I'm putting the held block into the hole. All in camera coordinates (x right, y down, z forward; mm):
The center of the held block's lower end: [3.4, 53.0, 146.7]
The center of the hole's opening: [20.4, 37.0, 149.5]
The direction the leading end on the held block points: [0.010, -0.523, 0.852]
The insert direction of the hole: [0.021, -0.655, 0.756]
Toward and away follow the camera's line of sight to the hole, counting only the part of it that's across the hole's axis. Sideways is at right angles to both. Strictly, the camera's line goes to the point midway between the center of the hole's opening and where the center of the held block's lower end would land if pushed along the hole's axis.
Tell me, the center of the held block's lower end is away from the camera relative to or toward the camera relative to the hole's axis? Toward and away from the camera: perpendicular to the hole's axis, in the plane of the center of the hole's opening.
Away
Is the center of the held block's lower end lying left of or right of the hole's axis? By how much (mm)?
17.5 mm left
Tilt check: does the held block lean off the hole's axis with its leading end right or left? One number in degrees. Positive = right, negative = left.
-1
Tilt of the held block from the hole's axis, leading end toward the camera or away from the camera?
Away
